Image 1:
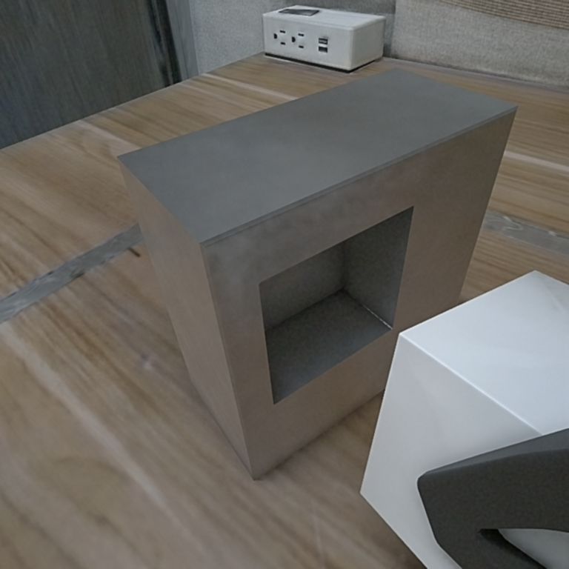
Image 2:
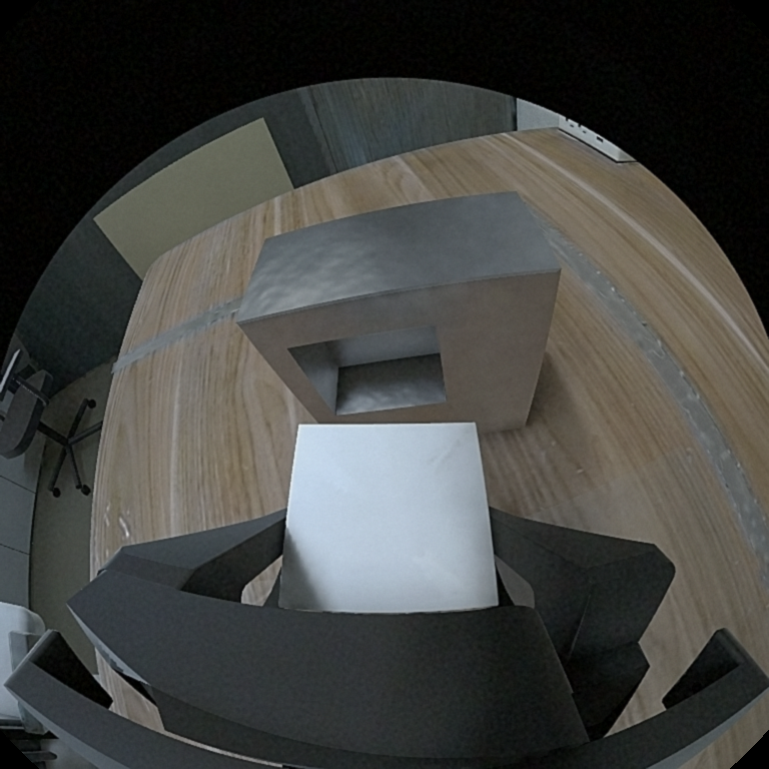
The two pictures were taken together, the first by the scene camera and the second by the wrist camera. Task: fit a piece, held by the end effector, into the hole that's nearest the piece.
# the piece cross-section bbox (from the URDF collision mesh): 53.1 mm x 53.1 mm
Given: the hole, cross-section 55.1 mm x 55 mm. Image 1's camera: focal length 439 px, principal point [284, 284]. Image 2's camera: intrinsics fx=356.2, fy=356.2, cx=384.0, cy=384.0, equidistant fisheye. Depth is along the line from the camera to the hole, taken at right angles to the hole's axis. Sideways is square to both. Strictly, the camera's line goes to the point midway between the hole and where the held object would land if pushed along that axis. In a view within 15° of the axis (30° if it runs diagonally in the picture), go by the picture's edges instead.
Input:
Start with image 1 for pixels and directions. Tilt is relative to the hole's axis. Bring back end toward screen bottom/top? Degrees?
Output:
Toward screen bottom, 4°

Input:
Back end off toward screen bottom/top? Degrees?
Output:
Toward screen top, 4°

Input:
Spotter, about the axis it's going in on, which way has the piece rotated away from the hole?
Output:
Clockwise

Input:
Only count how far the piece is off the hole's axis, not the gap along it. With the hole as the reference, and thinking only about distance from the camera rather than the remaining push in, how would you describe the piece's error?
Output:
Further from the camera than the target

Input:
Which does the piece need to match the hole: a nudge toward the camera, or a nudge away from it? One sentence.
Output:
It needs a nudge toward the camera.

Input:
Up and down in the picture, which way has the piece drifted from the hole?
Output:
Up

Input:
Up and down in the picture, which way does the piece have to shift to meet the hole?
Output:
Down

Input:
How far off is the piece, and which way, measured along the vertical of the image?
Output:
4.5 mm toward the top

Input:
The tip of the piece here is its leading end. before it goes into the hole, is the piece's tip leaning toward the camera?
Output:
no

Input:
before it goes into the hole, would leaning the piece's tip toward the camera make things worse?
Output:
no

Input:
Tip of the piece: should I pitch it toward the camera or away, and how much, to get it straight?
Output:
Toward, 4°
